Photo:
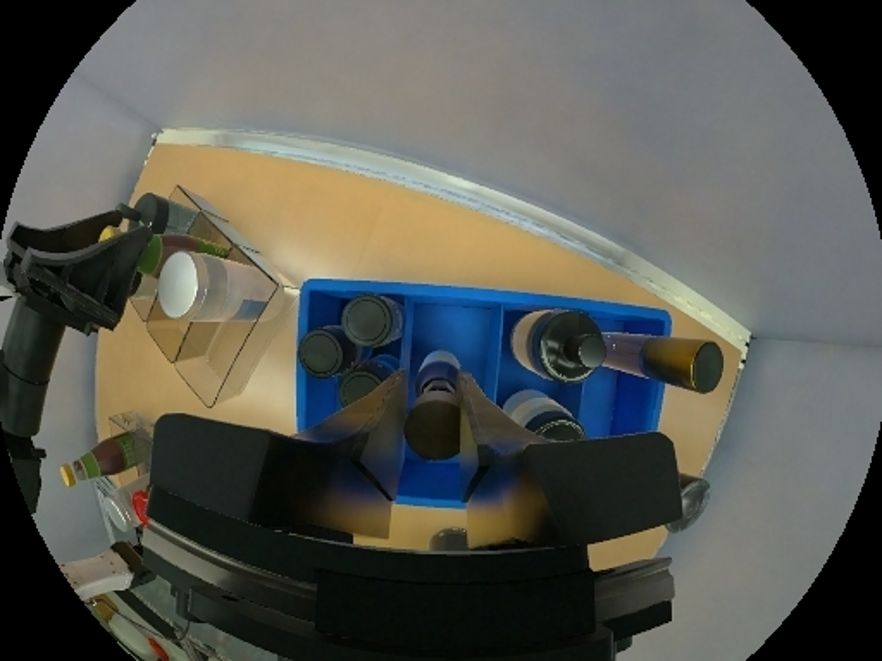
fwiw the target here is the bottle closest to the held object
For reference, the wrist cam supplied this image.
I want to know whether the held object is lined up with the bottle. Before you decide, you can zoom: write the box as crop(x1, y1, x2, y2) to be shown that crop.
crop(340, 310, 520, 490)
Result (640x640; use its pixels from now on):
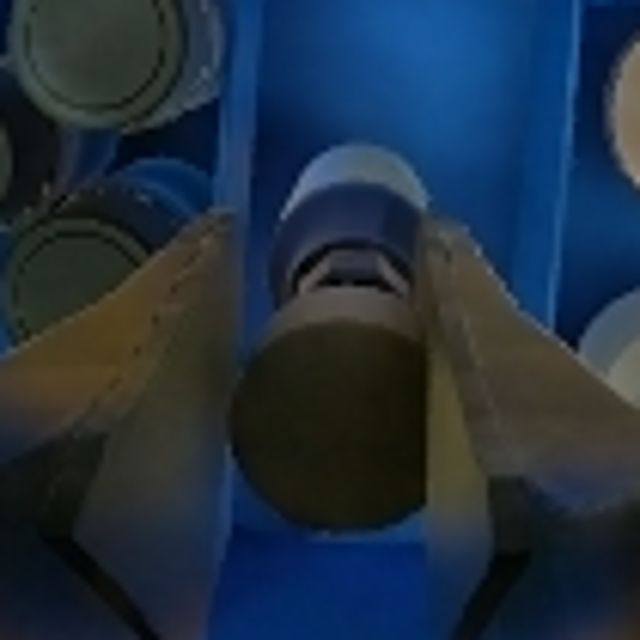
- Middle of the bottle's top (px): (352, 327)
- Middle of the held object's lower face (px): (349, 384)
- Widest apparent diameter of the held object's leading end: 207 px
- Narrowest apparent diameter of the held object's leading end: 193 px
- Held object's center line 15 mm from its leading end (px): (345, 422)
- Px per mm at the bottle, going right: 5.9
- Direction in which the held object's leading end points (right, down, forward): [0.02, -0.03, 1.00]
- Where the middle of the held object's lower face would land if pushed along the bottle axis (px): (353, 308)
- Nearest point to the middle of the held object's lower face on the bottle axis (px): (348, 408)

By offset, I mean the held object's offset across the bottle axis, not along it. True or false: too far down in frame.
False
